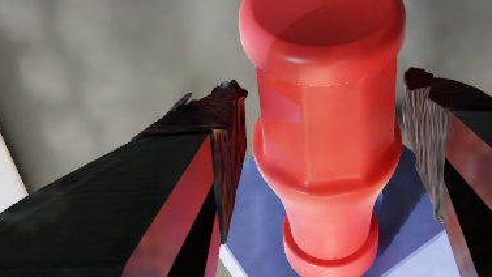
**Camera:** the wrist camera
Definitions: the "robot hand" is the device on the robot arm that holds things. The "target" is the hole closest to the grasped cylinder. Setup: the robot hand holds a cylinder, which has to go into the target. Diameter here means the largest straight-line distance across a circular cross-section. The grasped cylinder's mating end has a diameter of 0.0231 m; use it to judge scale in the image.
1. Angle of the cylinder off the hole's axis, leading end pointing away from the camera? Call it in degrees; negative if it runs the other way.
13
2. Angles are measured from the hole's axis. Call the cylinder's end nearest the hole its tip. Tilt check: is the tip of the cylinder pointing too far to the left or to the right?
left
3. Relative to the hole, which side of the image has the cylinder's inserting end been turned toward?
Left
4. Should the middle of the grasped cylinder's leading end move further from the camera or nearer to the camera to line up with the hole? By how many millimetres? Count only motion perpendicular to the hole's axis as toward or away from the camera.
18.3 mm further
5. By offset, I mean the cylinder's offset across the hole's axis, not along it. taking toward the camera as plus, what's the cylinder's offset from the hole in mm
+18.3 mm
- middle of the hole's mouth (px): [333, 206]
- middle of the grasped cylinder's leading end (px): [331, 245]
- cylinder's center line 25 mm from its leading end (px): [328, 179]
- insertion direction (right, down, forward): [0.29, 0.86, 0.42]
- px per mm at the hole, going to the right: 3.7
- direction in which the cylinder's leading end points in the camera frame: [0.03, 0.81, 0.59]
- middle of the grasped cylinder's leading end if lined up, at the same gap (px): [328, 193]
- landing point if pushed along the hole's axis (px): [336, 258]
